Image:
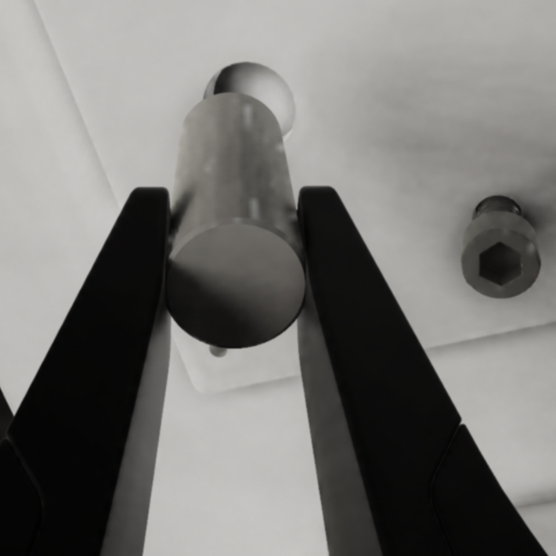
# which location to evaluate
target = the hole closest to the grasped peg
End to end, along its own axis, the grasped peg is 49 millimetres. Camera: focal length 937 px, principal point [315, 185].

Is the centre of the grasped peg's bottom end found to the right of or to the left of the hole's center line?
right
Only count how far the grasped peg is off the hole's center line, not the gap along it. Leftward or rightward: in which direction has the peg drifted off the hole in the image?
Rightward
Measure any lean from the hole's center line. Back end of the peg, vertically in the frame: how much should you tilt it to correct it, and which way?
1.6°, up
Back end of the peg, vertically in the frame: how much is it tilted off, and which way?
1.6°, down
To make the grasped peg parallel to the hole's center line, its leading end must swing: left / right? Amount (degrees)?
right, 15.0°
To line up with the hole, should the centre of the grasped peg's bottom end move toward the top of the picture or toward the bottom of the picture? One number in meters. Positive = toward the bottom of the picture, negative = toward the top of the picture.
+0.0015
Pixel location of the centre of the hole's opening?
[249, 109]
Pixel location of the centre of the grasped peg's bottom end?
[231, 140]
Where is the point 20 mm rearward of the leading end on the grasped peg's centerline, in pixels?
[232, 187]
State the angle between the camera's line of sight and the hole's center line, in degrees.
20.6°
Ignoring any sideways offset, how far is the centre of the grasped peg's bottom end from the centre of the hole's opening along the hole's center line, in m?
0.0242 m
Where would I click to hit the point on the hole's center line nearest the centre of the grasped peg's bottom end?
[213, 149]
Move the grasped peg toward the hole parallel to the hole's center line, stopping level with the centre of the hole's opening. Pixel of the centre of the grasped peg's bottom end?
[264, 101]
